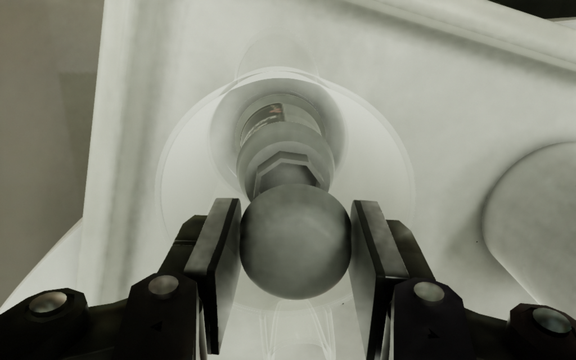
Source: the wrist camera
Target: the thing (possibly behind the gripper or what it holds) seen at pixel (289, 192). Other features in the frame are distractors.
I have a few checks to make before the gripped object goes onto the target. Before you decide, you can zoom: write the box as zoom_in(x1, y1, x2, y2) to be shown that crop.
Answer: zoom_in(220, 100, 430, 310)
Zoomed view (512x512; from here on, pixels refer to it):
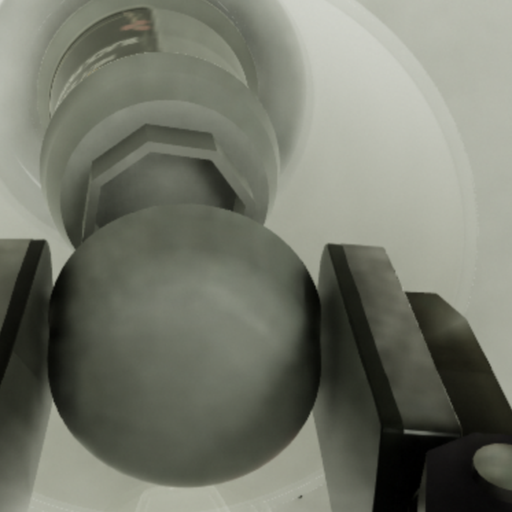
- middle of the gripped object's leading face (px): [184, 329]
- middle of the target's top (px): [168, 224]
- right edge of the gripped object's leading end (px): [322, 314]
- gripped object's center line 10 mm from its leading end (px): [183, 379]
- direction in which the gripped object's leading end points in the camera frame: [0.03, -0.40, 0.92]
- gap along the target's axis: 30.5 mm
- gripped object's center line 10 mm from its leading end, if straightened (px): [191, 375]
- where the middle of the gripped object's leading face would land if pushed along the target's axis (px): [167, 225]
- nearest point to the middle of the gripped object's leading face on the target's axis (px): [185, 329]

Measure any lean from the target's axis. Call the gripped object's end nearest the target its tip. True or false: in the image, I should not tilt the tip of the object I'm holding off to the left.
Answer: False

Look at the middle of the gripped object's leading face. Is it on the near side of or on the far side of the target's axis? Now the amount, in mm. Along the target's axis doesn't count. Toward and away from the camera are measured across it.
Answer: 0.0 mm
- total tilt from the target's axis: 5°
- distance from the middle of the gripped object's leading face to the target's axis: 0.1 mm
